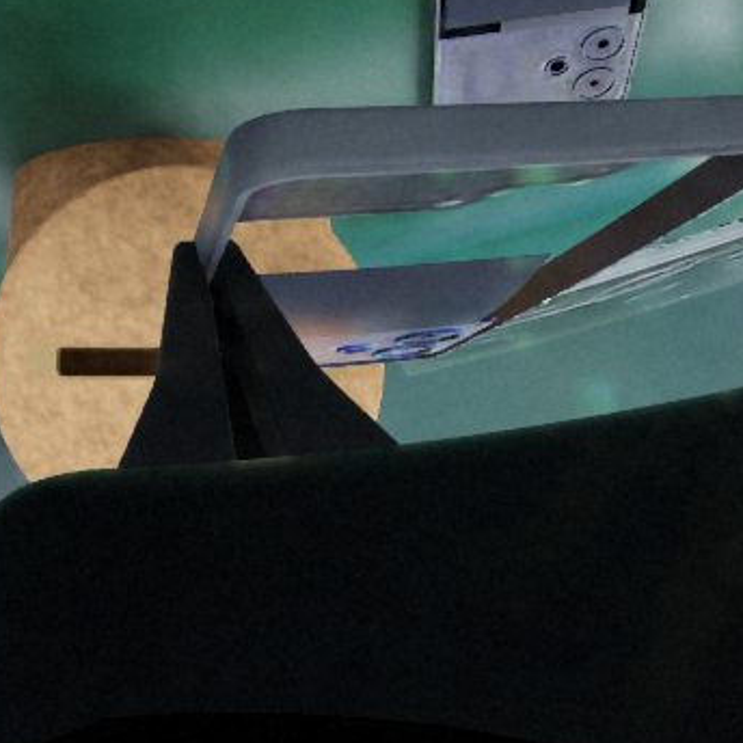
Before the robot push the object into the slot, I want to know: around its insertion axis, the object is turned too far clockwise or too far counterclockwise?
Too far counterclockwise
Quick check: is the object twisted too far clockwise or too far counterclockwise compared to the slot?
counterclockwise
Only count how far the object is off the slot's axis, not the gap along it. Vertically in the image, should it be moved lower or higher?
Lower
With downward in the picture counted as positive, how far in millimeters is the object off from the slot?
-1.5 mm
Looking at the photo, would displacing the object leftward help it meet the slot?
Yes
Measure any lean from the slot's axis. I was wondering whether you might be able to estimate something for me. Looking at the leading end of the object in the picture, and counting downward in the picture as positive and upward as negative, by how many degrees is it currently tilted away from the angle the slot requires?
+9°
